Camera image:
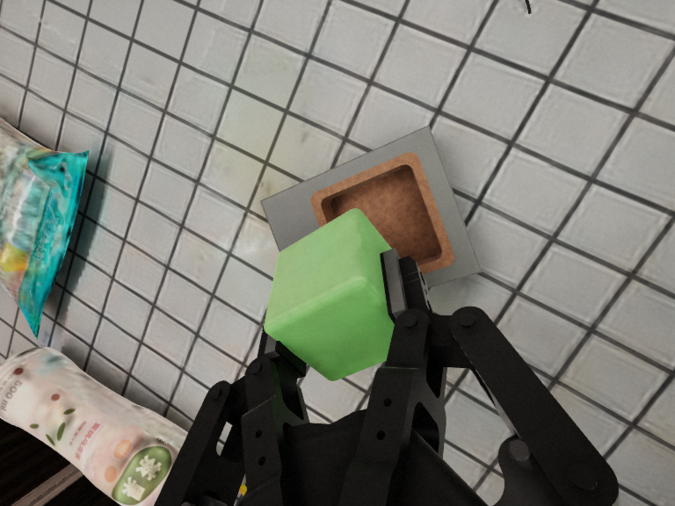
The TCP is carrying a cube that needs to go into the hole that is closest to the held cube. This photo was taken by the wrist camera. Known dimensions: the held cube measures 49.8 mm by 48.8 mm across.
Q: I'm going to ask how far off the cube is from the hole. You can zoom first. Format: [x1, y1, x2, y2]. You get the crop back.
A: [140, 110, 470, 440]
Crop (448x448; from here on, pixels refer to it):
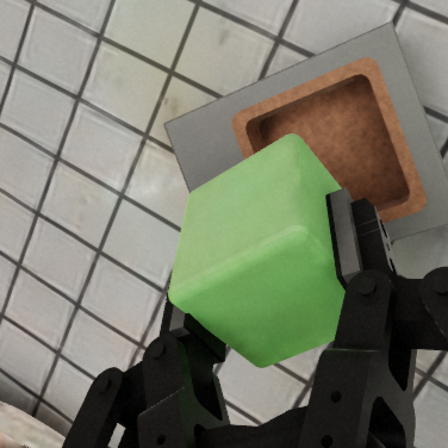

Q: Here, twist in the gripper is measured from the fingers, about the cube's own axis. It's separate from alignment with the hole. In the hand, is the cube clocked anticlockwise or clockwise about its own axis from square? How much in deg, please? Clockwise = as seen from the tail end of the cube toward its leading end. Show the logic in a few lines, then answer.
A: Across its leading end, its midline runs from x=226, y=229 to x=330, y=173
Square in the fingers, that would run from x=221, y=223 to x=335, y=180
So it's rolled about 9° anticlockwise
=> 9 degrees anticlockwise

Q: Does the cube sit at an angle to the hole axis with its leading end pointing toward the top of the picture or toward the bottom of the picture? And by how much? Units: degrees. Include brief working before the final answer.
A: Leading end at x=276, y=203
50 mm back along its center line: x=277, y=310
If it were straight, that would be at x=226, y=231
The difference has a component of 83.6 px toward the bottom of the picture
At about 3.28 px/mm, that's 83.6 / 3.28 = 25.5 mm
Its tail end leans asin(25.5 / 50) = 31° that way, so its leading end points toward the top of the picture
=> 31 degrees up

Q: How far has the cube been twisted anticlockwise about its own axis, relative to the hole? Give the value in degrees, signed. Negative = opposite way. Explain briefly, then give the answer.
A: Across its leading end, its midline runs from x=226, y=229 to x=330, y=173
Matched to the hole, that would run from x=221, y=223 to x=335, y=180
So it's rolled about 9° anticlockwise
=> 9

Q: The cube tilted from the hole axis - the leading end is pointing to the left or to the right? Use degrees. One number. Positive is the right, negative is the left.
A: -14

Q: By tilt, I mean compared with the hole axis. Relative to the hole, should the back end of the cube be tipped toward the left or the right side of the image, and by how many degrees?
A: Toward the left side, 14 degrees

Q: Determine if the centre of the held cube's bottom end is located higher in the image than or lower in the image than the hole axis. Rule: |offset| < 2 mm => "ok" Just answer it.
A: lower

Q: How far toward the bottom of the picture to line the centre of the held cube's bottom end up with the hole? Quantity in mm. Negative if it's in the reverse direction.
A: -14.8

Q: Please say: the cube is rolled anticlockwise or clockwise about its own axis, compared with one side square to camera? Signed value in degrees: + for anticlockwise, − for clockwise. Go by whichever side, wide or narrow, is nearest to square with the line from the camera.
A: 35

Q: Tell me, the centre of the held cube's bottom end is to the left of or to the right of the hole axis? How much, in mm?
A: 13.7 mm left

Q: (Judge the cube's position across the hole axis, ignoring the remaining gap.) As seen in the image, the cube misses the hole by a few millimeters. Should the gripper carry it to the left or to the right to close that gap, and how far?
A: To the right, 13.7 mm

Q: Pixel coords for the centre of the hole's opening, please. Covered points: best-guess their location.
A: x=324, y=159

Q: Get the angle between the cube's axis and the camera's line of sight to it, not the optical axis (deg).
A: 40

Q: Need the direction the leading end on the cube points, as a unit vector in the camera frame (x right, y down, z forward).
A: [0.01, -0.63, 0.77]

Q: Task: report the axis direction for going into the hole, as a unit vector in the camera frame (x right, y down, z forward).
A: [0.30, -0.15, 0.94]

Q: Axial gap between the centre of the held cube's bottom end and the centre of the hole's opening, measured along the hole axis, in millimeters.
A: Unclear from nearly end-on: roughly 6 to 28 mm. A side view would help.

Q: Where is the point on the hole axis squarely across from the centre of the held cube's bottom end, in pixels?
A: x=312, y=165

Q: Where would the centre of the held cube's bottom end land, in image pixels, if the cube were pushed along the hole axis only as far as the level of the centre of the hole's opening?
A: x=292, y=194
